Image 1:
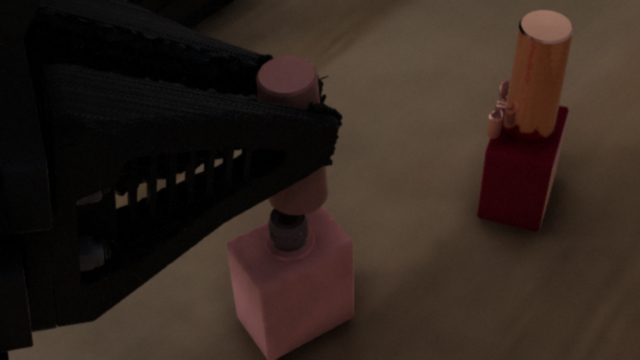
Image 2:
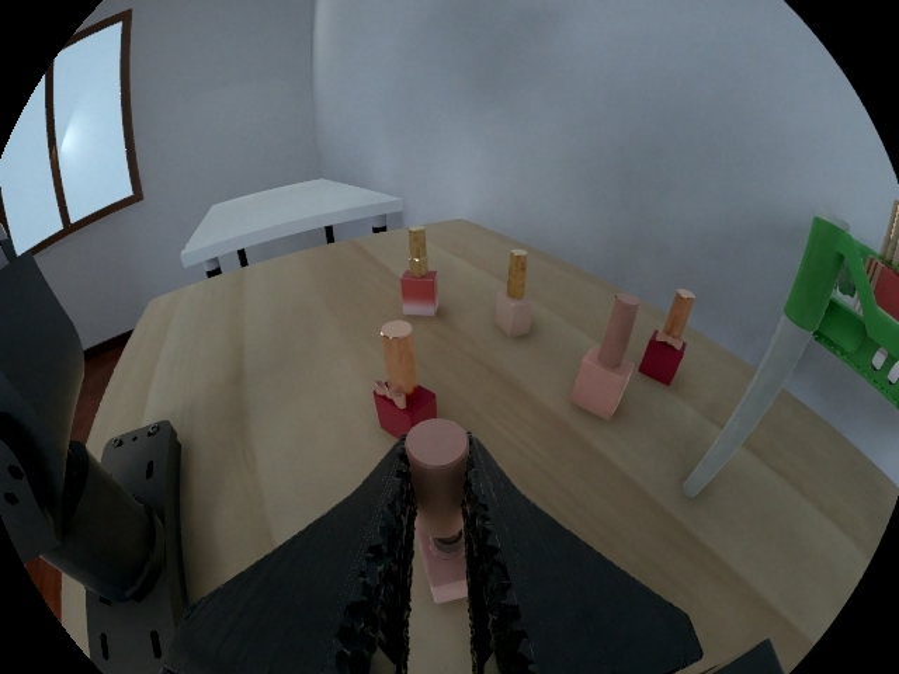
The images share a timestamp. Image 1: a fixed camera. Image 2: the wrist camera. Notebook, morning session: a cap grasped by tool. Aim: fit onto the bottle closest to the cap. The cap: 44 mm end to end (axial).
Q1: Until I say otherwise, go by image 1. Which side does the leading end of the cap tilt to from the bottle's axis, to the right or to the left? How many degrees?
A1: 1° right
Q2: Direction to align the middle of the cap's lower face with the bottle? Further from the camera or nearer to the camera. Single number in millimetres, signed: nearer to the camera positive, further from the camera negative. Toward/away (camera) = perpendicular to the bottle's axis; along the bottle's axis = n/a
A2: 3.4
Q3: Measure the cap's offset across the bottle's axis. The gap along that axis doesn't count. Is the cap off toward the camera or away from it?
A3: away
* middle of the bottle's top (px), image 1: [287, 216]
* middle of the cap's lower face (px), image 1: [297, 192]
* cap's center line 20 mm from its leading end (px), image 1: [293, 142]
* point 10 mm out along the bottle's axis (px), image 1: [285, 192]
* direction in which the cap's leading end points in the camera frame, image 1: [0.05, 0.68, 0.73]
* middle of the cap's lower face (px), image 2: [440, 515]
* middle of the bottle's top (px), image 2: [448, 532]
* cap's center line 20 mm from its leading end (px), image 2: [439, 488]
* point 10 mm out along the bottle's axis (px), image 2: [448, 521]
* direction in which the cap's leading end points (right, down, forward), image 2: [0.00, 0.82, 0.58]
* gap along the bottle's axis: 6.0 mm
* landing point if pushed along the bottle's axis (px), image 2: [441, 522]
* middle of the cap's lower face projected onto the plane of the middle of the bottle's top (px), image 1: [298, 206]
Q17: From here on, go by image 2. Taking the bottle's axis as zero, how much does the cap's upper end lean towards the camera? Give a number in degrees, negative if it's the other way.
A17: 1
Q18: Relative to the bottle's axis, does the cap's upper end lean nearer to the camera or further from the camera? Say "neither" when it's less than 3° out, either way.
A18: neither
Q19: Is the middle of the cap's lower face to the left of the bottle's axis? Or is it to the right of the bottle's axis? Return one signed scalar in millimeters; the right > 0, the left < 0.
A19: -2.4
